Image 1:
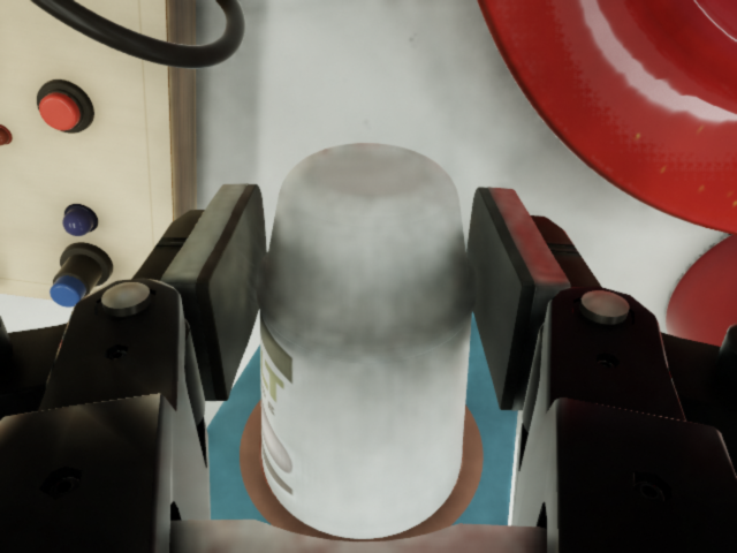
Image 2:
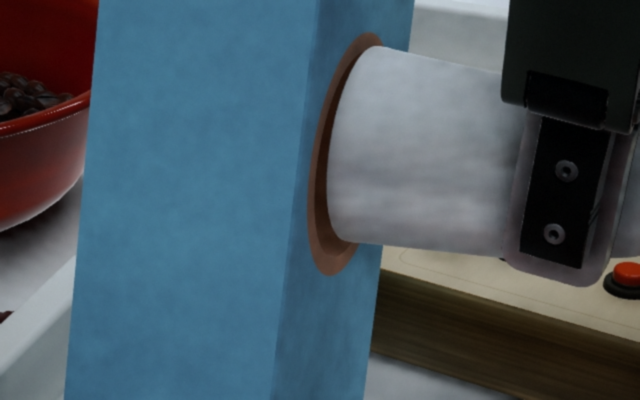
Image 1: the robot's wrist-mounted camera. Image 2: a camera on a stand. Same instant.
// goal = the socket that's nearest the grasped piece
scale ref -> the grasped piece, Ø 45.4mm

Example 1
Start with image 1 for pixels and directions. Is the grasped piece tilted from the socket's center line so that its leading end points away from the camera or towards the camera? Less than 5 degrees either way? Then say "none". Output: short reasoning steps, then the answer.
Leading end at [362, 445]
50 mm back along its center line: [367, 270]
If it were straight, that would be at [365, 268]
The difference has a component of 1.5 px towards the camera
At about 3.24 px/mm, that's 1.5 / 3.24 = 0.5 mm
Its rear end leans asin(0.5 / 50) = 1° that way, so its leading end points away from the camera
Answer: none
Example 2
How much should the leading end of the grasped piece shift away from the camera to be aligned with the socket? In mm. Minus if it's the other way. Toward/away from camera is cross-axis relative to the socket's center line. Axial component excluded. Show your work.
Image 1: leading end at [362, 445], socket at [361, 439]
Image 2: leading end at [360, 143], socket at [351, 154]
Let g be the gap along the axis, d the offset away from image 1's camera, and s the offset to the right in image 1
s ≈ 0.1 mm
In image 1 it looks -1.3 mm out along the axis: 0.62 g + 0.79 d = -1.3
In image 2 it looks 1.6 mm out along the axis: 0.96 g + 0.13 d - 0.27 s = 1.6
Solving: g = 2.1 mm, d = -3.3 mm
Answer: 3.3
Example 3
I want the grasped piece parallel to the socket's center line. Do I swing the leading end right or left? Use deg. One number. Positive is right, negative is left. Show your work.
Leading end at [362, 445]
50 mm back along its center line: [367, 270]
If it were straight, that would be at [365, 268]
The difference has a component of 2.0 px right
At about 5.58 px/mm, that's 2.0 / 5.58 = 0.4 mm
Its rear end leans asin(0.4 / 50) = 0° that way
Answer: 0
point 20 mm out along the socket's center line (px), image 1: [362, 380]
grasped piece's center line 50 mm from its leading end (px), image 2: [574, 179]
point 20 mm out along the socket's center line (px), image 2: [434, 169]
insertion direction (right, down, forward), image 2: [-0.93, -0.18, 0.31]
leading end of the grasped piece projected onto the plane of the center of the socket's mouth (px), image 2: [351, 142]
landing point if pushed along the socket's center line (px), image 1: [361, 451]
